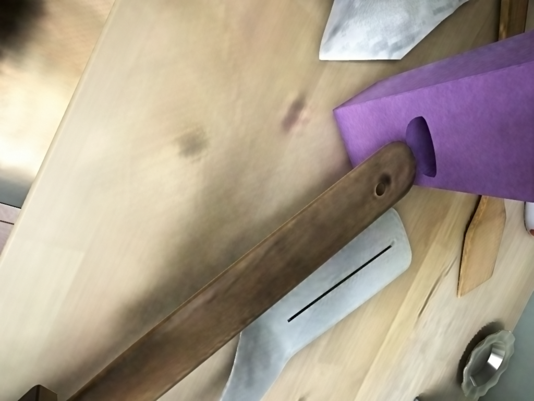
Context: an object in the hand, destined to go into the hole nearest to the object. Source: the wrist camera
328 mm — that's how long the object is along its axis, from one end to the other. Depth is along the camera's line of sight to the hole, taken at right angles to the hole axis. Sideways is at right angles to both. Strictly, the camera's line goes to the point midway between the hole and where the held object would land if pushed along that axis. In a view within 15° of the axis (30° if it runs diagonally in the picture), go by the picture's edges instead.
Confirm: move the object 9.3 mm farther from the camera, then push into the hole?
Not yet. That move goes the wrong way. Shift the object 9.3 mm closer to the camera. Then slide it straight in.
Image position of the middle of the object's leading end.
[405, 159]
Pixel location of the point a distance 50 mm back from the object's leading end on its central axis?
[329, 220]
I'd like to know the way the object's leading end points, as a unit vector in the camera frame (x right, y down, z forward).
[0.79, -0.56, 0.24]
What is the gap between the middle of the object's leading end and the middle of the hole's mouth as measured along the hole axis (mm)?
0.9 mm
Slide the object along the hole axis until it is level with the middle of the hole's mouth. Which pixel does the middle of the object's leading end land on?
[406, 158]
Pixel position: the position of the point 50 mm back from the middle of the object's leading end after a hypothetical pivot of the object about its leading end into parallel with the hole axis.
[328, 219]
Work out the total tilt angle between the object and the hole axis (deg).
1°
